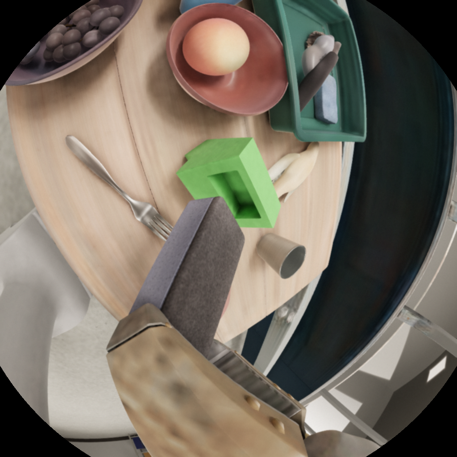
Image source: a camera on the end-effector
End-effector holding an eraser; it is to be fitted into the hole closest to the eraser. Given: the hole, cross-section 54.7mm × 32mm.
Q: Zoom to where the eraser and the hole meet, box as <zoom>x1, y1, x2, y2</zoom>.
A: <zoom>100, 130, 360, 390</zoom>
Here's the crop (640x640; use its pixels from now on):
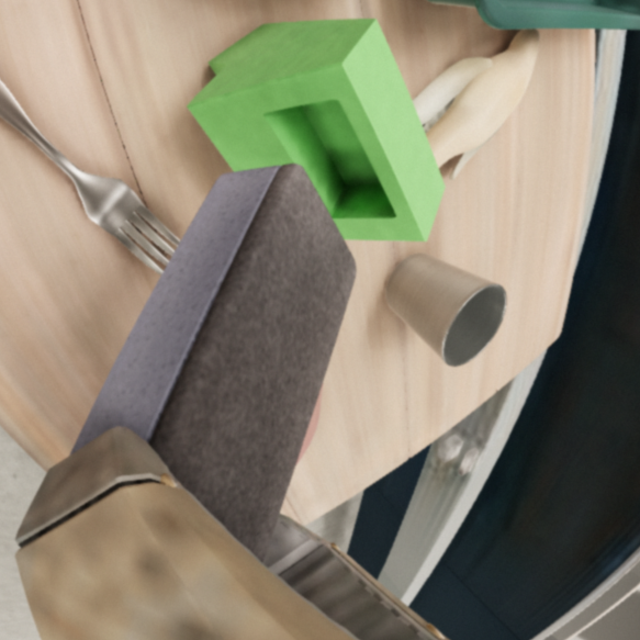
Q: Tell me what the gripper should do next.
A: Swing the eraser's rear end 5.8° left and 4.7° to the far side, pivoting on its leading end. Turn it 4.2° counterclockwise, as seen from its rear end. Move the eraser 1.9 mm right. Then push it straight in.
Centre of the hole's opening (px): [332, 166]
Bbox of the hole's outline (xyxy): [262, 98, 397, 218]
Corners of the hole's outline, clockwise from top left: [262, 113], [337, 98], [397, 217], [328, 218]
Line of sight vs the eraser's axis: 53.3°
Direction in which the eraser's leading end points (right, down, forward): [0.29, -0.77, 0.57]
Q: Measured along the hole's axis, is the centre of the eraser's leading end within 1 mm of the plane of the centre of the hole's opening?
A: No
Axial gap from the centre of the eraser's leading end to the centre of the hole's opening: 27.5 mm
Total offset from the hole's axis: 1.9 mm
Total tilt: 7.5°
